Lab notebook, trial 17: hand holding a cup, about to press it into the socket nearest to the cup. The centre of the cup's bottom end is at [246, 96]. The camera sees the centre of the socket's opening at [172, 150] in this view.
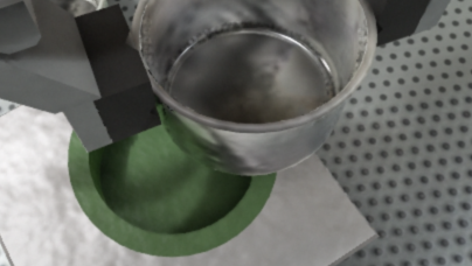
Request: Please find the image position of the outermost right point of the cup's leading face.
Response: [338, 95]

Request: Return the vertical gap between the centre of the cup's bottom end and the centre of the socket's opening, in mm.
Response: 17

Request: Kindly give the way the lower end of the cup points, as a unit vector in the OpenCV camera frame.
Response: [0.09, 0.46, 0.88]

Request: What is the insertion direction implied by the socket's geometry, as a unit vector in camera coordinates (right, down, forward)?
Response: [0.04, 0.37, 0.93]

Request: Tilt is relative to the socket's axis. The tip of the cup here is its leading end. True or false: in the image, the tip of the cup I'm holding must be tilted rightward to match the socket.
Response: False

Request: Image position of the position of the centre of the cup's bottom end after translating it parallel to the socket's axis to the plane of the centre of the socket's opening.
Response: [241, 126]

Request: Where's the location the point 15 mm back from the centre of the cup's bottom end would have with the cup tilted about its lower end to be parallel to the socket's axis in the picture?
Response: [253, 60]

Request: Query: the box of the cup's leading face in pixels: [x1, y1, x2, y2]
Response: [158, 26, 337, 178]

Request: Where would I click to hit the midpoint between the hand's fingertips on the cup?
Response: [246, 66]

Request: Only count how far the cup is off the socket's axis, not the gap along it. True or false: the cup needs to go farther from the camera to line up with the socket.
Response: False

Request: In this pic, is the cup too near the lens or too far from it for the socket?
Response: Too far

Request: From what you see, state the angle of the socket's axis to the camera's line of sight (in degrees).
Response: 21

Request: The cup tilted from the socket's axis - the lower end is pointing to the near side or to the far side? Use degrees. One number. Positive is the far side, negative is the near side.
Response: -5

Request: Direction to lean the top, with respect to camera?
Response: Toward the camera.
